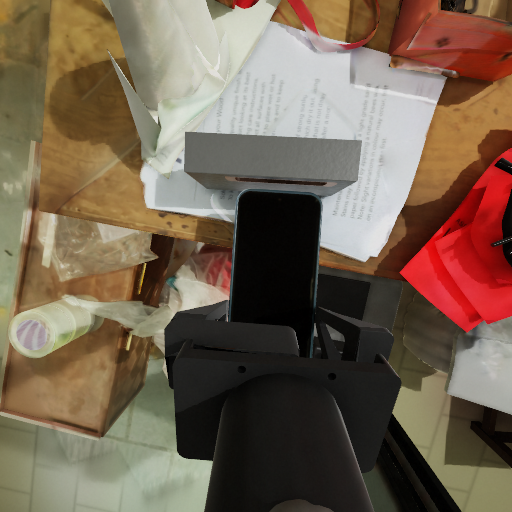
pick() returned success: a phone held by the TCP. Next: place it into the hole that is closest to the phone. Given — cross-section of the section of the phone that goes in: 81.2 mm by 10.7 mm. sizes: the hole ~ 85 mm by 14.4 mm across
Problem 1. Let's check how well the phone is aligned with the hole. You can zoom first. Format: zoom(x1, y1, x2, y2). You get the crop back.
zoom(170, 140, 390, 360)
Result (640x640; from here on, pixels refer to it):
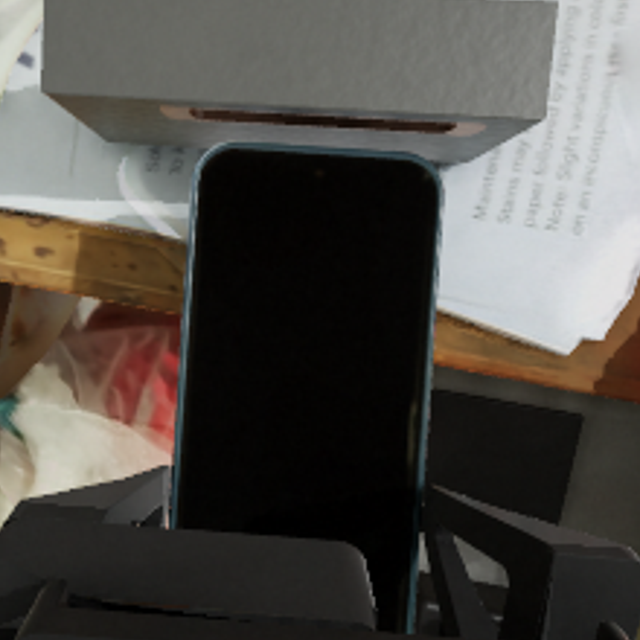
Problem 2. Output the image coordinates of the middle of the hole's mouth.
[320, 121]
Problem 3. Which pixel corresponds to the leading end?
[319, 148]
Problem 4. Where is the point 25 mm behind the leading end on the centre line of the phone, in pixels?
[313, 225]
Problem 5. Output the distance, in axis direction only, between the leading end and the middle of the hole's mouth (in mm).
8.6
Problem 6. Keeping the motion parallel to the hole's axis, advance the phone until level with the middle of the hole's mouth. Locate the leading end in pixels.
[321, 121]
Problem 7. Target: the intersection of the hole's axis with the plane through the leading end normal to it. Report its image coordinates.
[318, 148]
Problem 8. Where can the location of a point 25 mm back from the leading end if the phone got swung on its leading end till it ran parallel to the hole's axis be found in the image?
[313, 226]
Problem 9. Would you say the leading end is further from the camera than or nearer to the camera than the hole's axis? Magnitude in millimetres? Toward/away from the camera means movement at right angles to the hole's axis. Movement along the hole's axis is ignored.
Can't tell exactly from this view: probably between 5.0 mm nearer and 12.0 mm further. A closer look or another angle would help.
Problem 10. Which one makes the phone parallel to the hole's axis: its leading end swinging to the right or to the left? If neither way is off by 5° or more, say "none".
none
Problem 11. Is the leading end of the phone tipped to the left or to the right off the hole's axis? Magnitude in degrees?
0°
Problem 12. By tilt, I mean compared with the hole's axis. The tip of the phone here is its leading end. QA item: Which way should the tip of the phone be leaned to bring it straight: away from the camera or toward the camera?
The tip should be leaned 5° toward the camera.
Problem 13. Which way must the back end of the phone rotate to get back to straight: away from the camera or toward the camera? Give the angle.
Away from the camera, 5°
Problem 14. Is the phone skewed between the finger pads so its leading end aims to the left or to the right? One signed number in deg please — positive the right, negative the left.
0
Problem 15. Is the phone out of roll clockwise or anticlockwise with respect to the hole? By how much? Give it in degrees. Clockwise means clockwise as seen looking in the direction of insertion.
1° clockwise
